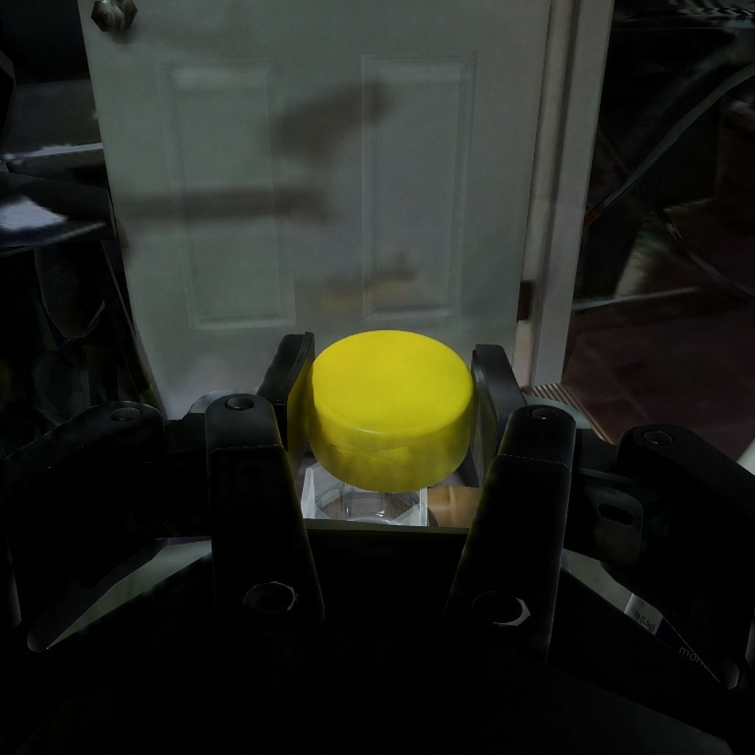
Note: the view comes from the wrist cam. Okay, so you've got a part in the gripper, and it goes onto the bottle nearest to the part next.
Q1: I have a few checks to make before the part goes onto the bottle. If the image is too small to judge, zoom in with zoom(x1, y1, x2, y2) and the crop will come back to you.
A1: zoom(250, 280, 560, 590)
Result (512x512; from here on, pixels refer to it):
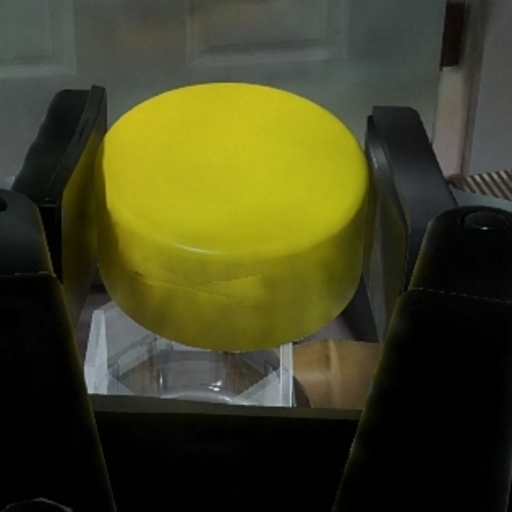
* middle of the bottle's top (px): (189, 338)
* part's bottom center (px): (229, 256)
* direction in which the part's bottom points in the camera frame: [-0.01, 0.78, 0.63]
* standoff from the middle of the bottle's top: 11.3 mm
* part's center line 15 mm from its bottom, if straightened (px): (230, 159)
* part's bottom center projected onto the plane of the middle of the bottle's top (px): (229, 323)
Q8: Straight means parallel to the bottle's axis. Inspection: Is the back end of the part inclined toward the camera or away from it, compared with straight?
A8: The back end is inclined 6° toward the camera.
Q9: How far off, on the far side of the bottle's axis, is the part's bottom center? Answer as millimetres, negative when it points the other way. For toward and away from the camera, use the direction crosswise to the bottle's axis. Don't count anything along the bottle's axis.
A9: 3.2
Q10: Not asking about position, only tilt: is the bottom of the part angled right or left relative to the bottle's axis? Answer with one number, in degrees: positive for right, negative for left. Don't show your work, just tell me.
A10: -1
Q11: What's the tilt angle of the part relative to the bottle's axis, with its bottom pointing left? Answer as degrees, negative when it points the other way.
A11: 1
